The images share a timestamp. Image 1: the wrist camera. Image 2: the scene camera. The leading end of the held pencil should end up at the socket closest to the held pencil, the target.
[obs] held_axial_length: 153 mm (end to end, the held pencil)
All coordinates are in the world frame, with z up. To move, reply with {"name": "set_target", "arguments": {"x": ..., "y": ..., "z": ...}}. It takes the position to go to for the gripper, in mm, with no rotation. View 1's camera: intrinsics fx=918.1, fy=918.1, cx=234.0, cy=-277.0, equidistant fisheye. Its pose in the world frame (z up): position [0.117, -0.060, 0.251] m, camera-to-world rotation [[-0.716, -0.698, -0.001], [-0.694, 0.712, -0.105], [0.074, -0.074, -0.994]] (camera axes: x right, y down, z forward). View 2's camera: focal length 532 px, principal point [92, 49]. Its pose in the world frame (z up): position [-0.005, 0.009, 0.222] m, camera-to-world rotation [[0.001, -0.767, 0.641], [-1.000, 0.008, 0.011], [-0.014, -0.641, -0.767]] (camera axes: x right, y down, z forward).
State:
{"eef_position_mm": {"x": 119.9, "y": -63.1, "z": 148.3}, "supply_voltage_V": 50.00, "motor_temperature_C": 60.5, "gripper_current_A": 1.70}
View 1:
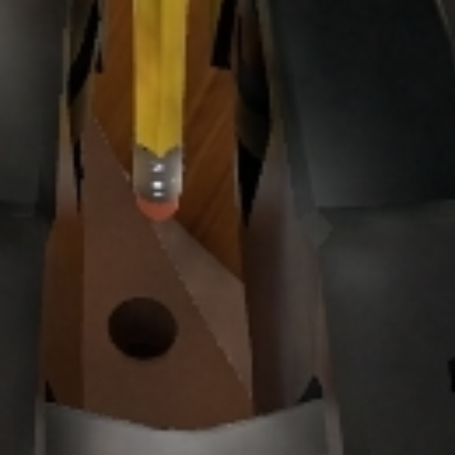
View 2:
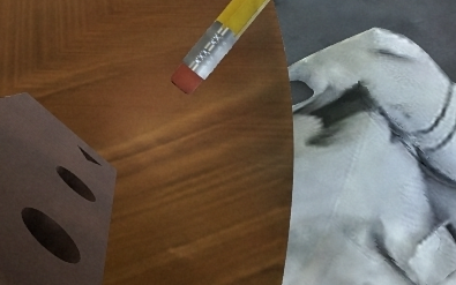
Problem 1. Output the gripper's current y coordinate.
-63.1
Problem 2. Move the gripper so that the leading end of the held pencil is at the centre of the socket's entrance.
{"name": "set_target", "arguments": {"x": 100.2, "y": -37.6, "z": 136.9}}
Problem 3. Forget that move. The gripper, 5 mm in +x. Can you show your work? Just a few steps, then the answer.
Now at {"x": 119.9, "y": -63.1, "z": 148.3}
Move by {"x": 5.0, "y": 0.0, "z": 0.0}
x: 119.9 + 5.0 = 124.9
y: -63.1 + 0.0 = -63.1
z: 148.3 + 0.0 = 148.3
So: {"name": "set_target", "arguments": {"x": 124.9, "y": -63.1, "z": 148.3}}
